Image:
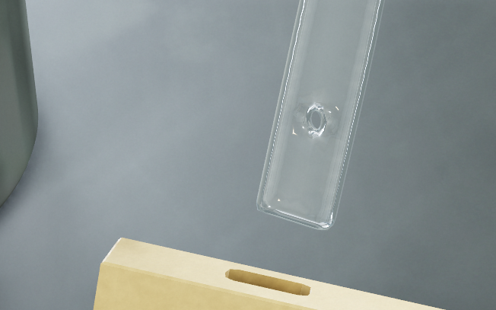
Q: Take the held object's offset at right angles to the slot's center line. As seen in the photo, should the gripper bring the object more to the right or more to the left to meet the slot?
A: It should bring it more to the left.

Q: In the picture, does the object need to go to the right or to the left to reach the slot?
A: It needs to go to the left.

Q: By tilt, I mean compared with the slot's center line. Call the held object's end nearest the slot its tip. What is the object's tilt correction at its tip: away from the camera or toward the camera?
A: The tip needs 5° away from the camera.
